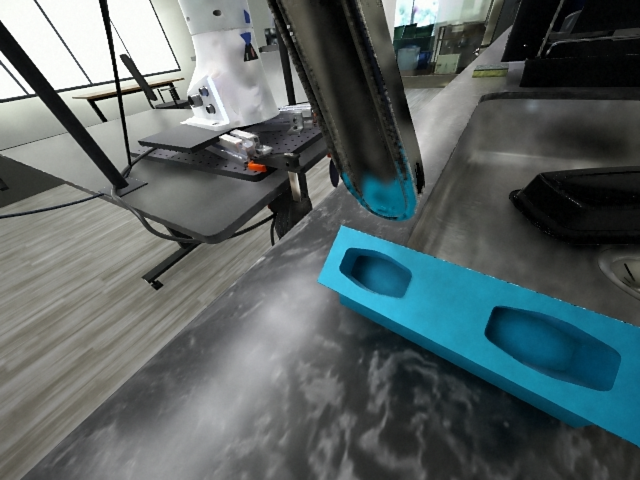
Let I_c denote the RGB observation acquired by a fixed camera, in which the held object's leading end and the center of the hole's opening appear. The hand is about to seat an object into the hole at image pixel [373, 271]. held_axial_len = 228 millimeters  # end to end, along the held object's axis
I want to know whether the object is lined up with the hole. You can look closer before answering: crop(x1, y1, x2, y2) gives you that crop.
crop(150, 80, 480, 410)
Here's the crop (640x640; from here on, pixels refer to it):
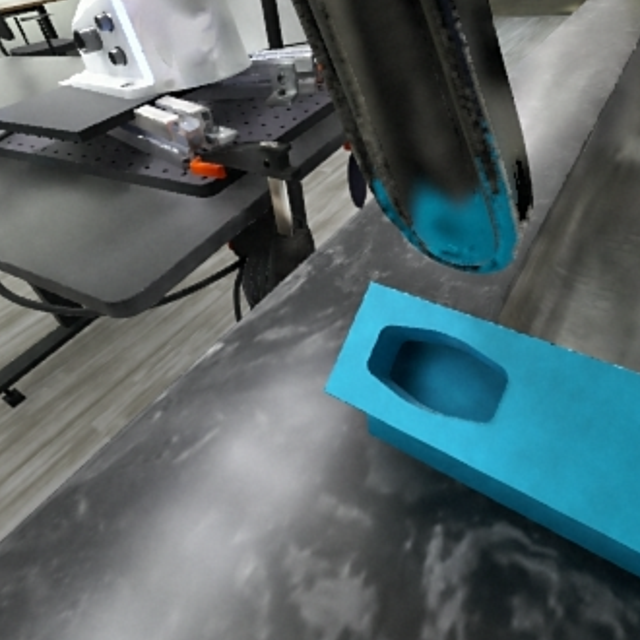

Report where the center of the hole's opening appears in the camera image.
(432, 370)

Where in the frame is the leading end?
(467, 254)

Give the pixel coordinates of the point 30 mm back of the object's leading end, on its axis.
(429, 141)

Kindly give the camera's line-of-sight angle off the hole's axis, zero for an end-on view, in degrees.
12 degrees

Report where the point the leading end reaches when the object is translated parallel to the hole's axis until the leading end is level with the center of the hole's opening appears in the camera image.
(473, 277)

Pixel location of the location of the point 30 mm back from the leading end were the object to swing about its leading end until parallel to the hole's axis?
(437, 155)

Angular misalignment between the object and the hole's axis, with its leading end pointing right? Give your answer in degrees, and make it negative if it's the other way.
1

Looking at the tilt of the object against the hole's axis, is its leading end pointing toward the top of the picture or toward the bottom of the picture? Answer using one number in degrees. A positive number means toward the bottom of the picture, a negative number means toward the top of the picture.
4

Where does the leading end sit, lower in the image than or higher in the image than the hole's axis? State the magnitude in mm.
Higher, 18.0 mm

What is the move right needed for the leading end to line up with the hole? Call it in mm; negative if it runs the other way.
-9.2
